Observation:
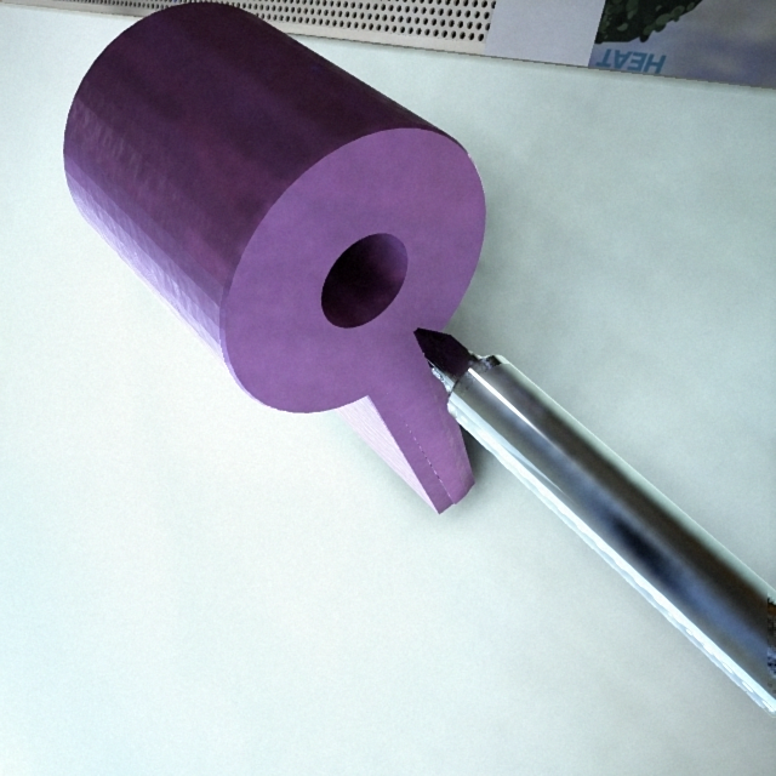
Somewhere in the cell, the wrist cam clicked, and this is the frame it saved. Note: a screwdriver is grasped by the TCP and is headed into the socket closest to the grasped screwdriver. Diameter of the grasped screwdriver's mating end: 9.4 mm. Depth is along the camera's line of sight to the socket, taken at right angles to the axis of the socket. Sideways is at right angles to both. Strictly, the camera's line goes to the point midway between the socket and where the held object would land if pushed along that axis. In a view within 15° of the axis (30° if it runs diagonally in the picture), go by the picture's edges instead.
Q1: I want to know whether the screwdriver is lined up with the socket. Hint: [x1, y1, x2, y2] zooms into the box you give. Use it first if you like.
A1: [240, 80, 660, 500]
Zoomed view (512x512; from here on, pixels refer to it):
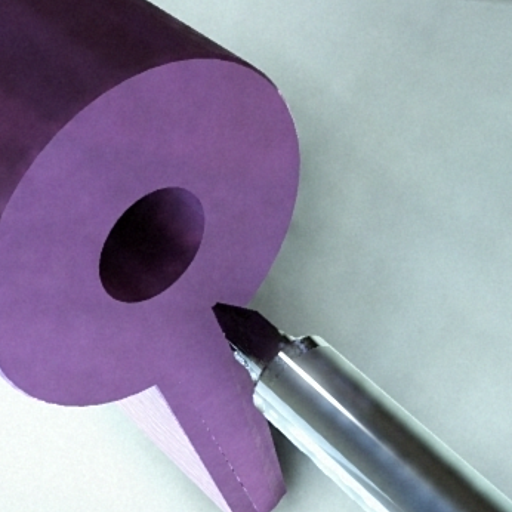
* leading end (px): (215,306)
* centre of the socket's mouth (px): (153,246)
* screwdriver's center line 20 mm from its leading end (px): (348,427)
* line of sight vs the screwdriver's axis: 59.0°
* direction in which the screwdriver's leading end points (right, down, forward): [-0.62, -0.60, 0.50]
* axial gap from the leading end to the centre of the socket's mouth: 6 mm
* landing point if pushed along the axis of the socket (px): (180,277)
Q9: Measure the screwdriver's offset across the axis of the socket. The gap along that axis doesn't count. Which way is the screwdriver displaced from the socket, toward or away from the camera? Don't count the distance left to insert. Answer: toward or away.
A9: away
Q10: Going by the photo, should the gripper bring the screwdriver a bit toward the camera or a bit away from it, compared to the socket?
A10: A bit toward the camera, 7 mm.
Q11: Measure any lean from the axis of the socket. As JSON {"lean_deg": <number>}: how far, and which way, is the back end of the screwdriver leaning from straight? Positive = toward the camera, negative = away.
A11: {"lean_deg": -4.5}
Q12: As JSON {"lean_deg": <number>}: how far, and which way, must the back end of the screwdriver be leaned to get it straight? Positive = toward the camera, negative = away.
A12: {"lean_deg": 4.5}
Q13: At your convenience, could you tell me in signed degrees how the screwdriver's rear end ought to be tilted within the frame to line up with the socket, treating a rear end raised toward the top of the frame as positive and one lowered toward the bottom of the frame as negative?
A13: +1.9°
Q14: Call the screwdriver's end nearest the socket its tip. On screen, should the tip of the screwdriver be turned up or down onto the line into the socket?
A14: down
